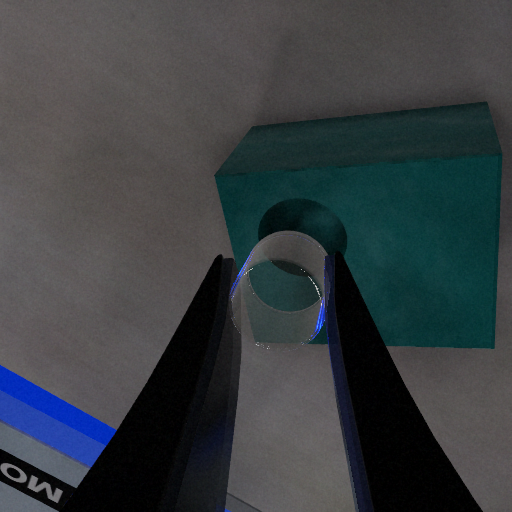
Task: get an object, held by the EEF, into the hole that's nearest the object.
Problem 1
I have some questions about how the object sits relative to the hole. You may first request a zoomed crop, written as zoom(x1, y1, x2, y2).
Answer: zoom(170, 180, 400, 410)
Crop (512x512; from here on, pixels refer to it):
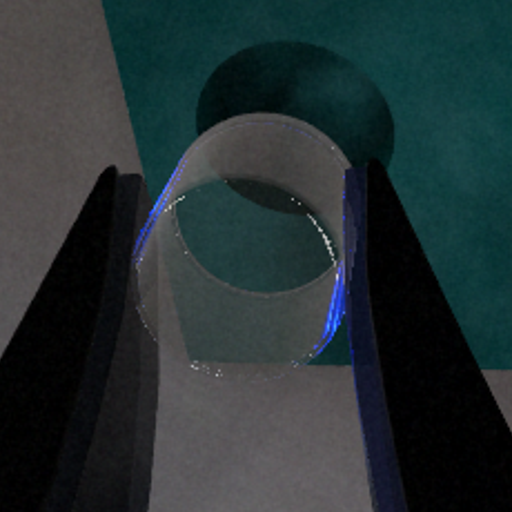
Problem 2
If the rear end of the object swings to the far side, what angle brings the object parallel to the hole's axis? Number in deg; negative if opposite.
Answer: 20
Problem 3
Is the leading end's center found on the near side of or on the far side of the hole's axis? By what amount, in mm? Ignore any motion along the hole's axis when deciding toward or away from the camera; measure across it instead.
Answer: 6.1 mm to the far side
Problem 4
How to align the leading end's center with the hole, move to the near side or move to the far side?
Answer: Near side
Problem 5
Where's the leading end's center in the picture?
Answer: (264, 206)
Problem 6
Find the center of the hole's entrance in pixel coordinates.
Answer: (293, 131)
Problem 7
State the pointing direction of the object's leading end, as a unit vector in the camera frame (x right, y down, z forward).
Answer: [0.15, -0.23, 0.96]
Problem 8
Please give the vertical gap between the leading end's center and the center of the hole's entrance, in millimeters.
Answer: 6.4
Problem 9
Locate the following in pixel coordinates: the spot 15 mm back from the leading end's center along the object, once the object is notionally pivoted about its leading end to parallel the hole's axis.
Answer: (232, 292)
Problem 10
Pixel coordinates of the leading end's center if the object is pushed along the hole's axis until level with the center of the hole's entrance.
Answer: (276, 174)
